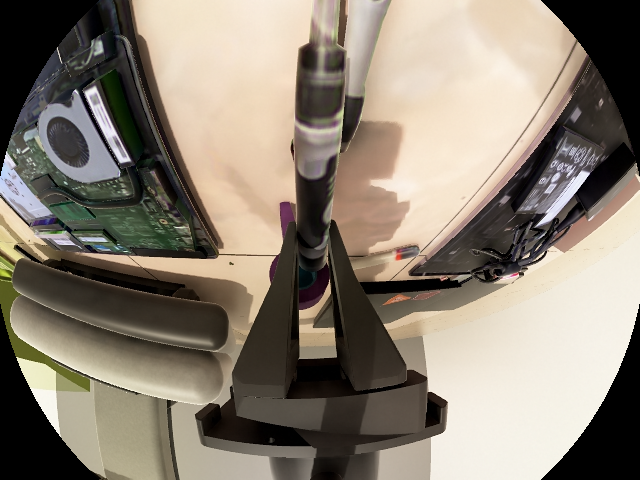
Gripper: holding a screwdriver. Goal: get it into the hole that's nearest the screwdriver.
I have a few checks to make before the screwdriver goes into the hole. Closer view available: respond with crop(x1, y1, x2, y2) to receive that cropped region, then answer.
crop(250, 190, 370, 310)
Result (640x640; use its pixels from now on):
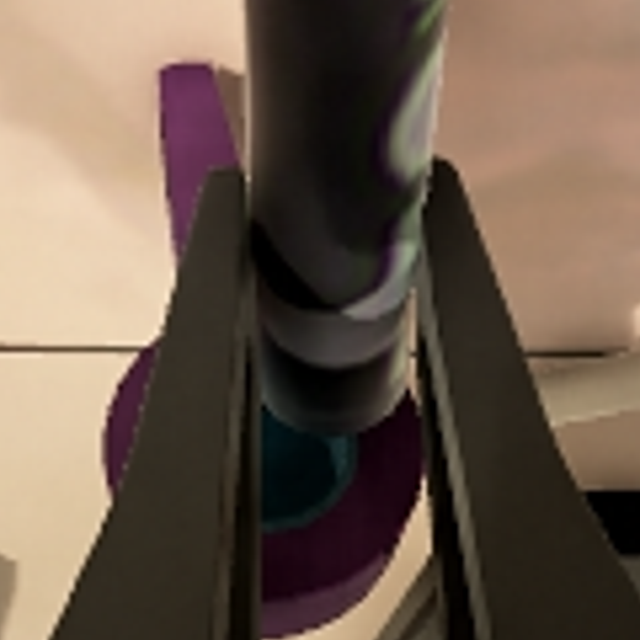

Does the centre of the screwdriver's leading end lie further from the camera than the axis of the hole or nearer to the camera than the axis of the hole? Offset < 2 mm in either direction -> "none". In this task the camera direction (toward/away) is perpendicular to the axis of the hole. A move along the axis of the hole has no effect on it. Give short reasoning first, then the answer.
Leading end at x=330, y=370, hole at x=265, y=442
Gap along the axis ≈ 3.1 mm
Pushed straight in, it lands at x=328, y=381
Its miss has a component of 70.9 px further from the camera
Scale that way ≈ 7.64 px/mm
Offset = 70.9 / 7.64 = 9.3 mm
Answer: further

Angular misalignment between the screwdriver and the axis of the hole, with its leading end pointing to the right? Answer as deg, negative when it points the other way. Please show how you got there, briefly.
Leading end at x=330, y=370
50 mm back along its center line: x=340, y=111
If it were straight, that would be at x=382, y=116
The difference has a component of 42.5 px to the left
At about 11.96 px/mm, that's 42.5 / 11.96 = 3.6 mm
Its tail end leans asin(3.6 / 50) = 4° that way, so its leading end points to the right
Answer: 4

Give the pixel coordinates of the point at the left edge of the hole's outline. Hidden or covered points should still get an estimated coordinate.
x=183, y=429

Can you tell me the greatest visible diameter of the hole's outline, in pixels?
165 px

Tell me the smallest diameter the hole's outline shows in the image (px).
150 px

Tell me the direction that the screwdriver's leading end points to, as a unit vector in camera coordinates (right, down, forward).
[-0.05, 0.51, 0.86]

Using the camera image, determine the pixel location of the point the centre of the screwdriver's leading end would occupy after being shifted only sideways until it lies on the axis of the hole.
x=266, y=433
